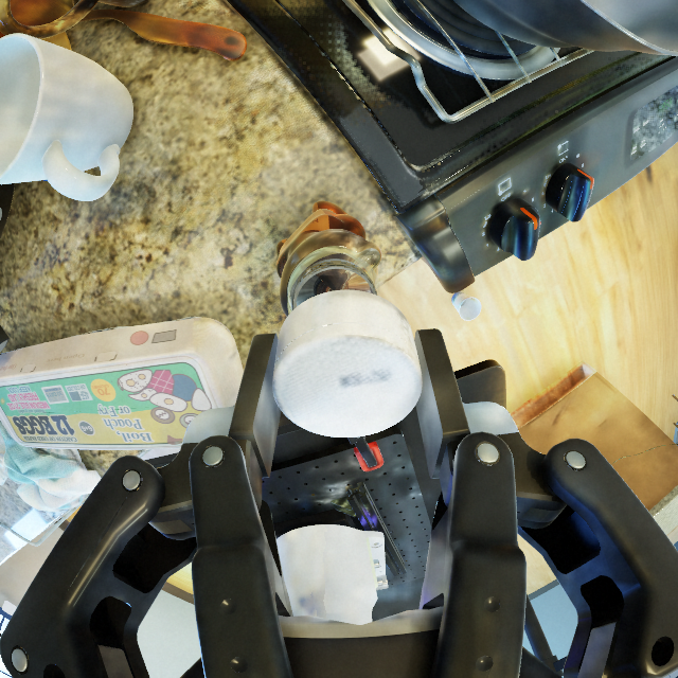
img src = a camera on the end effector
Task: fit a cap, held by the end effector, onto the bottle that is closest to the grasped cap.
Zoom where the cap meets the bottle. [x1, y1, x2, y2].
[200, 210, 420, 430]
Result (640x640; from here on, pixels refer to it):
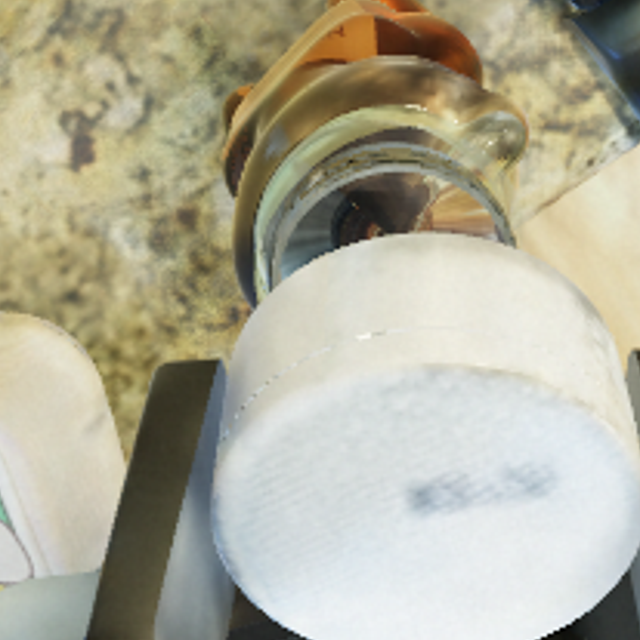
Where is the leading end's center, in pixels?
(425, 402)
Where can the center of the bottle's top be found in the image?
(396, 285)
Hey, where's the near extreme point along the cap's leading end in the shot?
(379, 235)
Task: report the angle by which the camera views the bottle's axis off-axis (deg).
21°
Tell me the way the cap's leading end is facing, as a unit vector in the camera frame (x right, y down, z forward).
[-0.01, -0.61, 0.79]
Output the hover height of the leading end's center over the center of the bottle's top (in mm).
33.5 mm
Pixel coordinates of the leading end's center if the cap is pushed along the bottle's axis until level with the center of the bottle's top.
(396, 287)
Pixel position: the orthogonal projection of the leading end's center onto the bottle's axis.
(424, 400)
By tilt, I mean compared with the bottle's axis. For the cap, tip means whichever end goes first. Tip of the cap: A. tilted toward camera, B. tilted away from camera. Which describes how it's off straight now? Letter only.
A
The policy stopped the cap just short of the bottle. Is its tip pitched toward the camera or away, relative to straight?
Its tip is pitched toward the camera.
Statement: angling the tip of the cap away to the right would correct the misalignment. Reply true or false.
false
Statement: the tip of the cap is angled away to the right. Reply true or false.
true
